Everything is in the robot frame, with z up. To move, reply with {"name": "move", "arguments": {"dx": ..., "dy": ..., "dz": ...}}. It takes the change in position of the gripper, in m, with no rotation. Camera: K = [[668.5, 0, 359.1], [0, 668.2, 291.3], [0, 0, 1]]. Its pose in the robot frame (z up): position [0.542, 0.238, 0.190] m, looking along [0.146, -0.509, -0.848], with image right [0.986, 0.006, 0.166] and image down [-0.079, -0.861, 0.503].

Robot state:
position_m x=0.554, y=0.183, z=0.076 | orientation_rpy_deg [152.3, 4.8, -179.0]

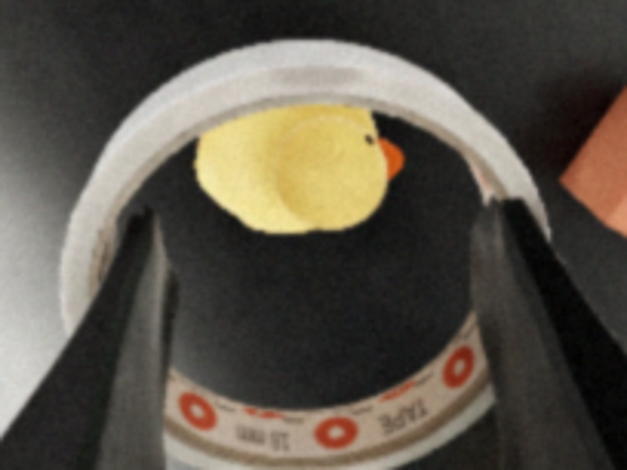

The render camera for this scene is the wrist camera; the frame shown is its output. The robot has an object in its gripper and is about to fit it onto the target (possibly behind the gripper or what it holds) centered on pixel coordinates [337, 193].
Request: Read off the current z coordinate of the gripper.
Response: 0.076

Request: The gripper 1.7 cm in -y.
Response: {"name": "move", "arguments": {"dx": 0.000, "dy": -0.017, "dz": 0.000}}

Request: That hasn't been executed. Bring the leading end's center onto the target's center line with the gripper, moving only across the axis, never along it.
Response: {"name": "move", "arguments": {"dx": 0.009, "dy": 0.005, "dz": 0.000}}
